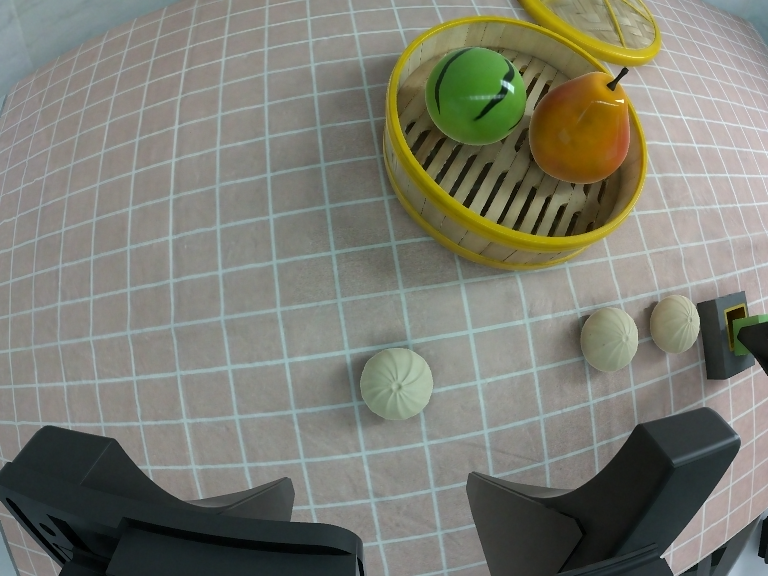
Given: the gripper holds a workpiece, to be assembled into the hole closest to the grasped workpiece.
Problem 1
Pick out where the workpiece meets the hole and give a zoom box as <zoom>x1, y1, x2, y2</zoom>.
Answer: <zoom>648, 290, 768, 410</zoom>
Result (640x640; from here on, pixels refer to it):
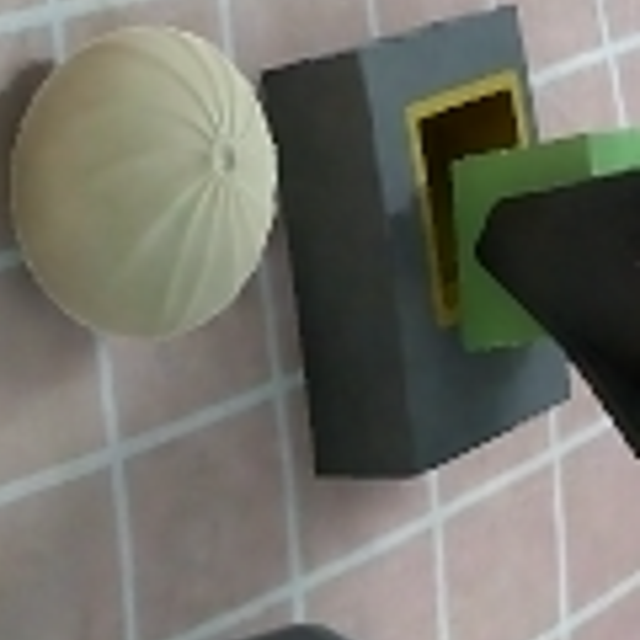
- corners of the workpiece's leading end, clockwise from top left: [449, 161], [535, 154], [546, 334], [461, 350]
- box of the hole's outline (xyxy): [416, 86, 538, 311]

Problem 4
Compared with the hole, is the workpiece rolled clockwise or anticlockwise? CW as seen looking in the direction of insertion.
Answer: clockwise
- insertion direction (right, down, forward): [-0.02, 0.17, 0.98]

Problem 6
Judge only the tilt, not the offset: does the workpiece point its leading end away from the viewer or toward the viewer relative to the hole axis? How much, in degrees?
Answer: toward, 3 deg
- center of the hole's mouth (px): [480, 196]
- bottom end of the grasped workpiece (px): [500, 250]
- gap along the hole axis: 2.3 mm

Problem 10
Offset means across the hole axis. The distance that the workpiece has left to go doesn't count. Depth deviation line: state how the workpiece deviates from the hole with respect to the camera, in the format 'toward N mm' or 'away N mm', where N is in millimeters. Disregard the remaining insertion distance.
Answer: away 3.0 mm
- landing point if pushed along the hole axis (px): [492, 251]
